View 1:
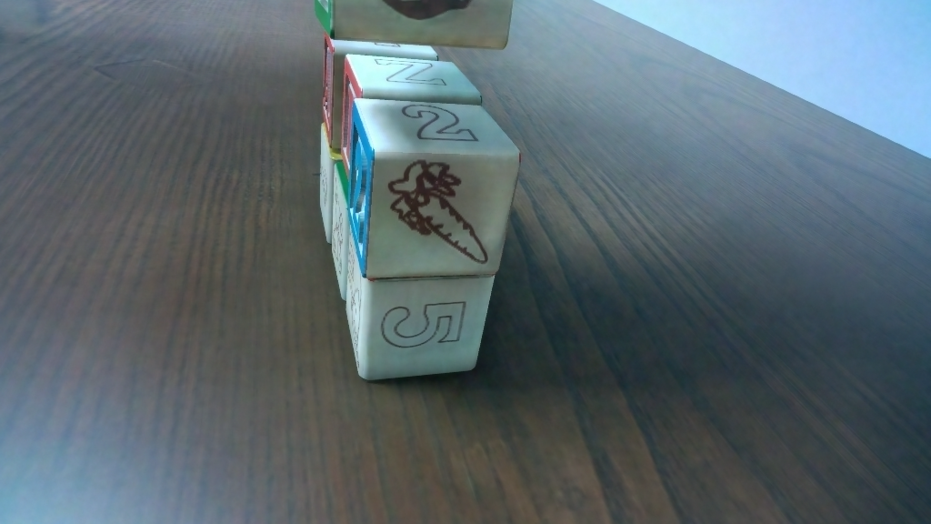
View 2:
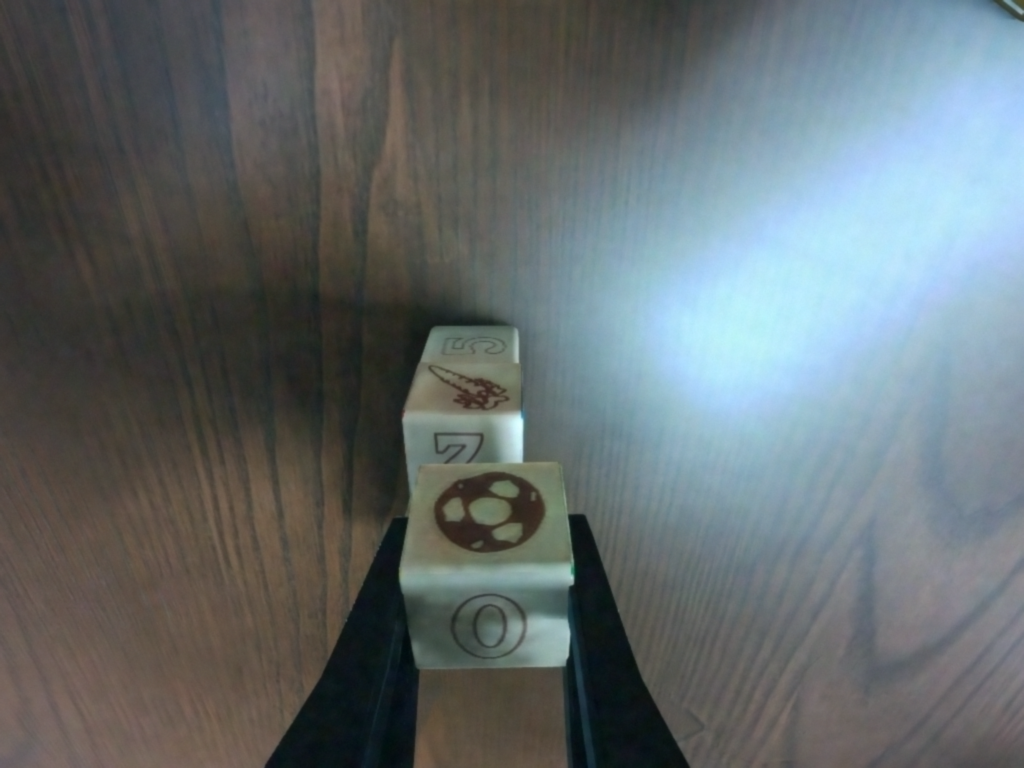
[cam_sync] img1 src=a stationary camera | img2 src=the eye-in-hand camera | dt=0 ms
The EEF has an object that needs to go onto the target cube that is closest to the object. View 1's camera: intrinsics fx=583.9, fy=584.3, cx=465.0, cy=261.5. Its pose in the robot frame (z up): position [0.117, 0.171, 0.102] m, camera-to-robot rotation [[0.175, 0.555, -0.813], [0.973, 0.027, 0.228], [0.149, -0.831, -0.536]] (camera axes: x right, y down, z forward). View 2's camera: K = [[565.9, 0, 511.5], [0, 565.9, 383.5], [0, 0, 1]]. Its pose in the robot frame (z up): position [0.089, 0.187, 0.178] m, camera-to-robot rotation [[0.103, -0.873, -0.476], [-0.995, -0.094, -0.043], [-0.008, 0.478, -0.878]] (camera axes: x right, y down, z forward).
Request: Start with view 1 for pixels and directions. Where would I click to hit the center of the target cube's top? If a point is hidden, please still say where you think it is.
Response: (433,122)
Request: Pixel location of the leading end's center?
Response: (404,33)
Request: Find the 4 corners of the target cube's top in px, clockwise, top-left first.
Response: (352,94), (481,102), (524,153), (370,148)
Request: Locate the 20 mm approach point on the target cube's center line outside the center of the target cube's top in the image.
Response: (446,21)
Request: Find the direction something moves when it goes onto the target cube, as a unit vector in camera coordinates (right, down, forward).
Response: [-0.15, 0.83, 0.54]
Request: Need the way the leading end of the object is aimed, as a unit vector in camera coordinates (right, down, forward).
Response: [-0.11, 0.87, 0.48]
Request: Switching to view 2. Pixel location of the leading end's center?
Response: (492,508)
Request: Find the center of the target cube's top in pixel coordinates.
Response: (464,463)
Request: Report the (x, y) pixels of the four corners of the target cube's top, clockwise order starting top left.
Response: (400,414), (524,415), (522,508), (409,506)
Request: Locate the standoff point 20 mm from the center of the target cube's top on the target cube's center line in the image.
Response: (457,517)
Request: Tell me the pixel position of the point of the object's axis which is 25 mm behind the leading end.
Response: (489,604)
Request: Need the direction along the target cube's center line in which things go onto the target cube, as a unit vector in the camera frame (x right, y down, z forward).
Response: [0.01, -0.48, 0.88]
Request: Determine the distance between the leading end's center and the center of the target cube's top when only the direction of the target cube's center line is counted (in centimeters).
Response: 1.71 cm
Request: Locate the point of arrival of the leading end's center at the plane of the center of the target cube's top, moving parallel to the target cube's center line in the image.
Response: (494,463)
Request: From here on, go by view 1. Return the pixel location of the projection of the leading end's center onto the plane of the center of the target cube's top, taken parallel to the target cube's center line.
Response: (396,120)
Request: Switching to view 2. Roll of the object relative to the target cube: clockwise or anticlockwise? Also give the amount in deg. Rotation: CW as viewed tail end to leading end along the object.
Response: Anticlockwise, 1°
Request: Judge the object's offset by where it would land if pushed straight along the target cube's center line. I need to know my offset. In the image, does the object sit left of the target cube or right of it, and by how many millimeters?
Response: Right of it, 7.7 mm
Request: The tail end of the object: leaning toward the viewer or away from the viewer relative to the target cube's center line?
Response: Away
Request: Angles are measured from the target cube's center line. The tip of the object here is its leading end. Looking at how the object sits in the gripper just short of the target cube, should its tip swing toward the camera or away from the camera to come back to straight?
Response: Its tip should swing 5° away from the camera.
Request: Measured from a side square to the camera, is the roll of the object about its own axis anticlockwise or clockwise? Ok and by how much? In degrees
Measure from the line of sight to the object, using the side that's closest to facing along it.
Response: Anticlockwise, 3°
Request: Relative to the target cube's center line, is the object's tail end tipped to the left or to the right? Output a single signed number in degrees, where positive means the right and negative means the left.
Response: +2
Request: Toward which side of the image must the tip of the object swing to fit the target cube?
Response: Right
